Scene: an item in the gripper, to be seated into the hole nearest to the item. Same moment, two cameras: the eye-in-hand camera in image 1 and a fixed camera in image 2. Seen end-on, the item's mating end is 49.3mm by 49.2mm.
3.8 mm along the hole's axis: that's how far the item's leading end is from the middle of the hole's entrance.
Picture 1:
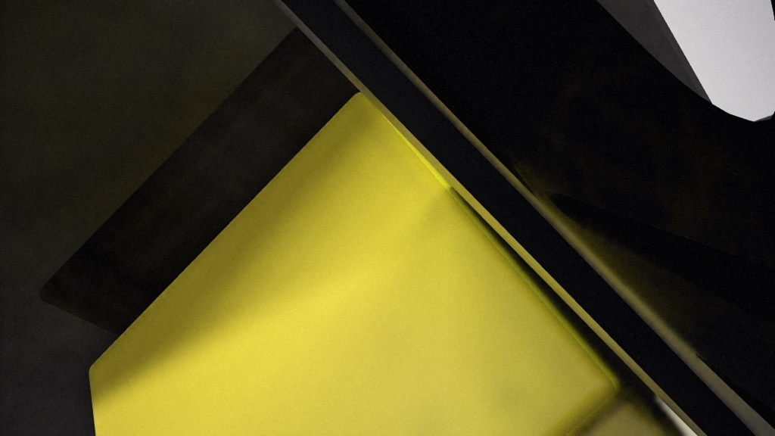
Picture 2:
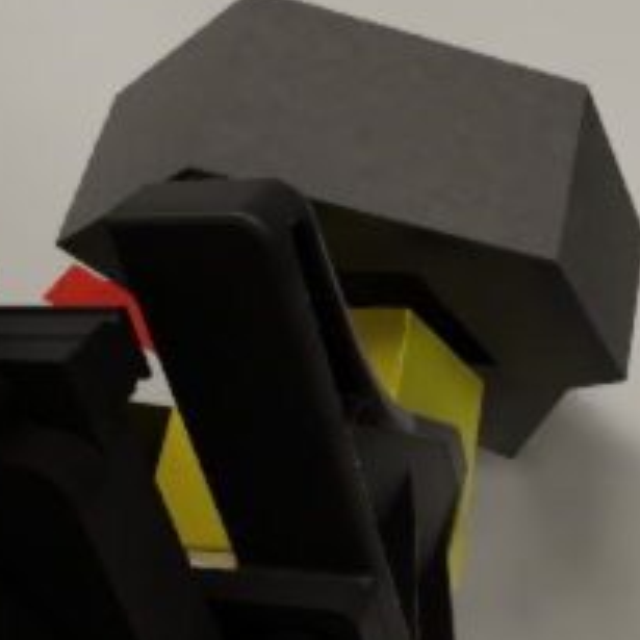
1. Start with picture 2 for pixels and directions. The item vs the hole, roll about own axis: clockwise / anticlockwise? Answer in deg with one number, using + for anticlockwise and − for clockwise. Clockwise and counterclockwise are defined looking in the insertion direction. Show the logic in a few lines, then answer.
Across its leading end, its midline runs from (253, 346) to (451, 346)
Matched to the hole, that would run from (254, 346) to (450, 345)
So it's rolled about 1° clockwise
=> -1

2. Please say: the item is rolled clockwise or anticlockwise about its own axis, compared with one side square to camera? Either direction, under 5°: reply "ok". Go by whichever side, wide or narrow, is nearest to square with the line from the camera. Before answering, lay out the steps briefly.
Across its leading end, its midline runs from (253, 346) to (451, 346)
Square to the camera, that would run from (238, 328) to (456, 363)
So it's rolled about 28° anticlockwise
=> anticlockwise

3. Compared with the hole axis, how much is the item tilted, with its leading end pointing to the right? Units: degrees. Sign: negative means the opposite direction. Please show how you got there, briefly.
Leading end at (349, 346)
10 mm back along its center line: (342, 388)
If it were straight, that would be at (339, 388)
The difference has a component of 3.1 px to the right
At about 4.55 px/mm, that's 3.1 / 4.55 = 0.7 mm
Its rear end leans asin(0.7 / 10) = 4° that way, so its leading end points to the left
=> -4

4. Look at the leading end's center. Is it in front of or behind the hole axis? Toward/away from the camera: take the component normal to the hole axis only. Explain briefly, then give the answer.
Picture 2: leading end at (349, 346), hole at (354, 318)
Picture 1: leading end at (343, 311), hole at (319, 253)
Let g be the gap along the axis, d the offset away from picture 2's camera, and s the offset to the right in picture 2
s ≈ 0.6 mm
In picture 2 it looks 6.3 mm out along the axis: 0.95 g + 0.32 d = 6.3
In picture 1 it looks 8.8 mm out along the axis: 0.66 g + 0.75 d + 0.06 s = 8.8
Solving: g = 3.8 mm, d = 8.3 mm
=> behind
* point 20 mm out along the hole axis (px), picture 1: (362, 356)
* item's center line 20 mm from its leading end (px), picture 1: (398, 414)
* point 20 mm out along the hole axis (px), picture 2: (331, 405)
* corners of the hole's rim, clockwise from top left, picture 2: (188, 264), (416, 273), (499, 366), (306, 353)
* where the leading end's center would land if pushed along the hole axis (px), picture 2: (353, 330)
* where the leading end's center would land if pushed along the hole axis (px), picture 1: (335, 293)

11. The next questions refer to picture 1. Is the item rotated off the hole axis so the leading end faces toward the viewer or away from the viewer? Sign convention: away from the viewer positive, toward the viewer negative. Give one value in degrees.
0
